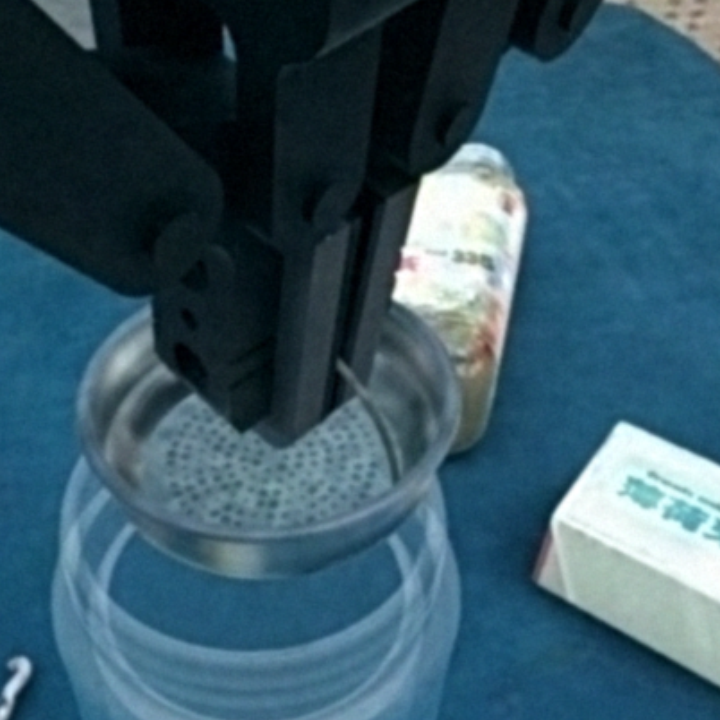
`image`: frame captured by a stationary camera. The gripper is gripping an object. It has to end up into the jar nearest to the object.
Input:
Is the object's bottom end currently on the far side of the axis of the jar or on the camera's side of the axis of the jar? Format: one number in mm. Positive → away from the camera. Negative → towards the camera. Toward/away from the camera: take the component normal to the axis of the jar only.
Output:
0
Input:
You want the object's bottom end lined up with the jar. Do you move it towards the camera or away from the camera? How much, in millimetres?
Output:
0 mm
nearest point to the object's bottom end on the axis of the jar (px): (250, 458)
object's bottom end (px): (271, 460)
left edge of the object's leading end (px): (124, 468)
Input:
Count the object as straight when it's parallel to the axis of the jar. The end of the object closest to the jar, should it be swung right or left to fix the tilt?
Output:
It should be swung left.
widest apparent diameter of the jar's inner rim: 353 px
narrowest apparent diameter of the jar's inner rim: 265 px
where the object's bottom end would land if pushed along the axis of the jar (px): (271, 497)
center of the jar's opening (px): (251, 495)
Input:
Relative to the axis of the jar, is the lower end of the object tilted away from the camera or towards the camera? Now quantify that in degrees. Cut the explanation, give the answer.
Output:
0.9° away
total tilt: 2.2°
